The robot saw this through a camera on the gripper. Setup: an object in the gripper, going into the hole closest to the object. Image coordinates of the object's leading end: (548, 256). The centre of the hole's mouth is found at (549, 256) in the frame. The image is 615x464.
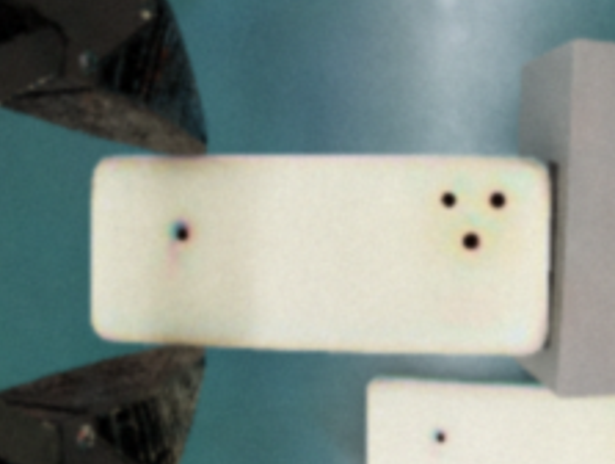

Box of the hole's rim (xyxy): [539, 160, 558, 354]
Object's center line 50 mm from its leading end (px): (351, 253)
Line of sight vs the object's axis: 83°
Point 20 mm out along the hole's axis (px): (475, 255)
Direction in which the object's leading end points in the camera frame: [1.00, 0.01, 0.02]
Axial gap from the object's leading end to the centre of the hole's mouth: 2.7 mm
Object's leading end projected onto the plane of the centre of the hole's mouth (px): (558, 256)
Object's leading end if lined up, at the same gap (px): (539, 256)

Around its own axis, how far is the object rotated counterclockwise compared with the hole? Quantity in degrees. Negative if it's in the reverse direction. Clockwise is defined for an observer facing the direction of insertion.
5

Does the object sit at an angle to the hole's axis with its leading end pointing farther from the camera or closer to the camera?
Closer

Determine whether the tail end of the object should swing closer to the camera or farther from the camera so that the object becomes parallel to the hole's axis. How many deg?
Closer, 12°

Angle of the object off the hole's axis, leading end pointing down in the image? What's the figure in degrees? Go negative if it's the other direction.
0

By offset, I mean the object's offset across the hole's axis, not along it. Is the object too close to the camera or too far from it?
Too close
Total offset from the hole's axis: 7.4 mm
